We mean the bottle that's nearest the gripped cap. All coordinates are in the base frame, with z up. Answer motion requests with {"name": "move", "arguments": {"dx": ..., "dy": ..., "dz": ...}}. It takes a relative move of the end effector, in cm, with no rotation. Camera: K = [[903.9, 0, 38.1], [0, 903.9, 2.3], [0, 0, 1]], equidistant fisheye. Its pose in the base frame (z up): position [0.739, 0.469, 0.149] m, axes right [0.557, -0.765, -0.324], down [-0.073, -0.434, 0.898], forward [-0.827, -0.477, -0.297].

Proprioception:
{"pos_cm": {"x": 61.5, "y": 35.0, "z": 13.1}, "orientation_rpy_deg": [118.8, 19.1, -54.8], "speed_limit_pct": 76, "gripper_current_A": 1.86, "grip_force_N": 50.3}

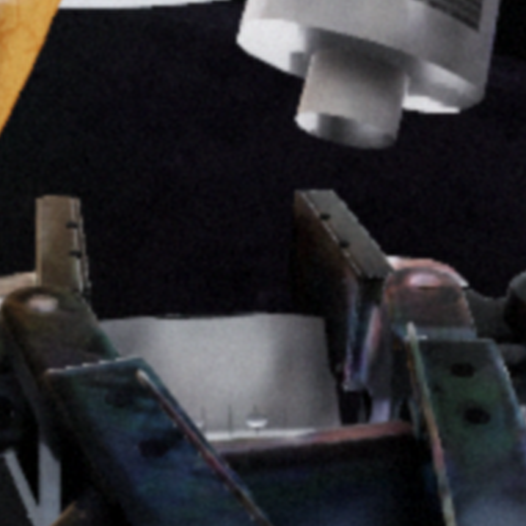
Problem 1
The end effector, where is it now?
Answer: {"x": 61.5, "y": 35.0, "z": 13.1}
